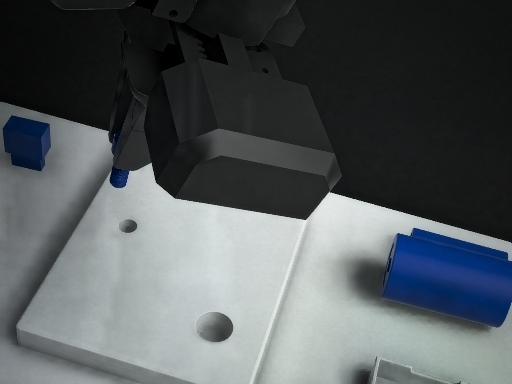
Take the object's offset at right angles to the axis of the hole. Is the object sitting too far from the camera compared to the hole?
No
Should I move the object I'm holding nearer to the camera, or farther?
I should move it farther.
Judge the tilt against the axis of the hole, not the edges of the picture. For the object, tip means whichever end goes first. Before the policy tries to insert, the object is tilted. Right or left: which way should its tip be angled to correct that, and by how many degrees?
Right, 8.8 degrees
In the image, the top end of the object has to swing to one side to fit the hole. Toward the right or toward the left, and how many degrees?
Toward the left, 8.8°
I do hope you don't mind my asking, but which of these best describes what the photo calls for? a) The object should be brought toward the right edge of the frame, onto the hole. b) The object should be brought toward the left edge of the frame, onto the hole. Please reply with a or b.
a
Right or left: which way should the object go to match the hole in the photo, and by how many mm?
Right, 5 mm
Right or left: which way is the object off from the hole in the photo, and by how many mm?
Left, 5 mm
